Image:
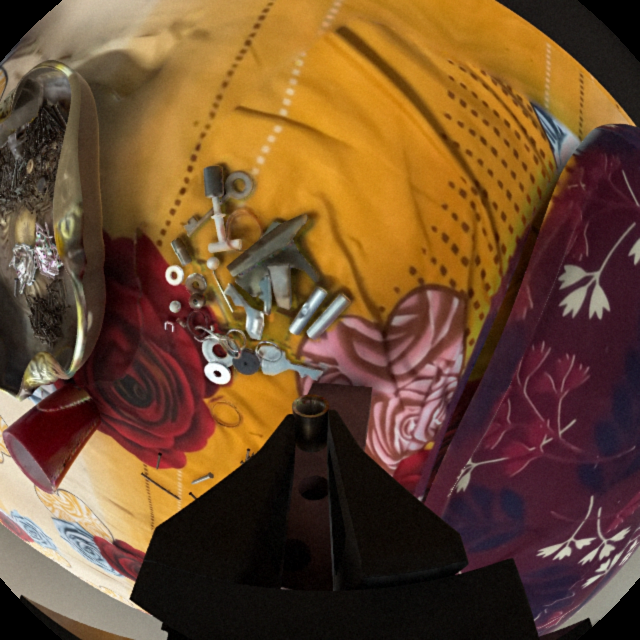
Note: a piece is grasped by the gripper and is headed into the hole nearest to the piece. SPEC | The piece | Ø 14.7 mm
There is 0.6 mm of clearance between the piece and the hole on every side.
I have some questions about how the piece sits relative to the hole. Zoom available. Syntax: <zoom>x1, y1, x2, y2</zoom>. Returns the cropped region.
<zoom>240, 360, 400, 520</zoom>
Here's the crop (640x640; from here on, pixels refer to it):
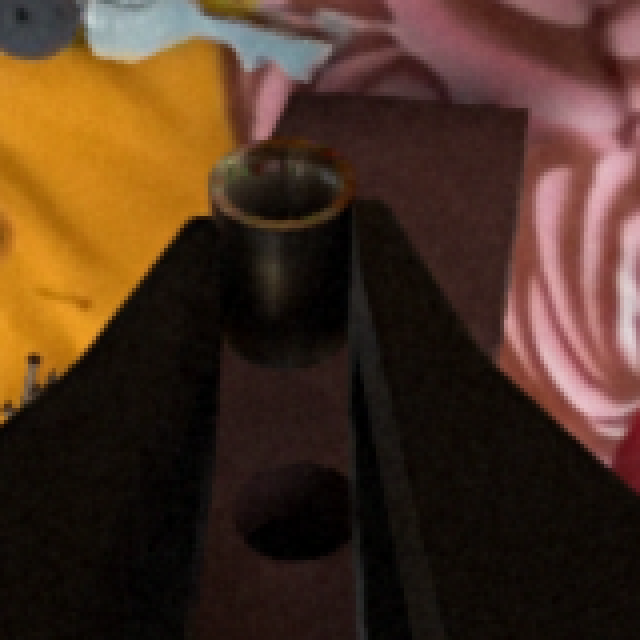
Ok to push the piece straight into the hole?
No. Shift the piece 4.8 mm toward the camera. Then push it straight in.
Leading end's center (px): (286, 321)
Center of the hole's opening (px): (297, 509)
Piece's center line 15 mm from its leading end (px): (283, 219)
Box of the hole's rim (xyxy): [231, 461, 362, 561]
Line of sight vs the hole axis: 36 degrees
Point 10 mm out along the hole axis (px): (293, 461)
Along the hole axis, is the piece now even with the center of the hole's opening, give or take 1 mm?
No
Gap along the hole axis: 29.0 mm
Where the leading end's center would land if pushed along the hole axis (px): (296, 480)
